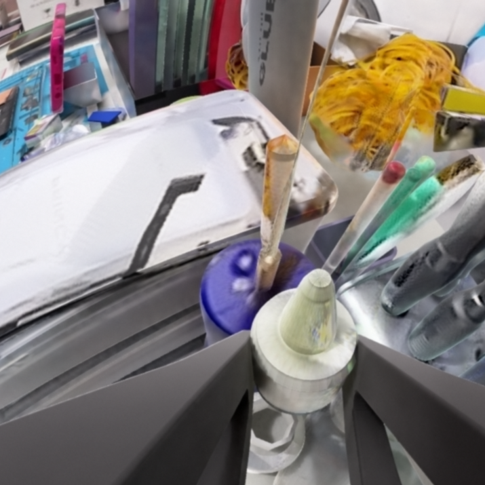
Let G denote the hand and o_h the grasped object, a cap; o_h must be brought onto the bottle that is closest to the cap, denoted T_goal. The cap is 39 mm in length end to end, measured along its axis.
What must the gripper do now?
Swing the cap's top 5° right and 7° down in the image, pivoting on its lower end. Shift the cap 3.4 mm left and 8.2 mm down in the image. Then guide it straight on.
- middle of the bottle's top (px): [271, 421]
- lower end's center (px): [296, 372]
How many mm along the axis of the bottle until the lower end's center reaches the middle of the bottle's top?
Hard to tell when looking along the axis: probably 27 to 40 mm. A side view would help.
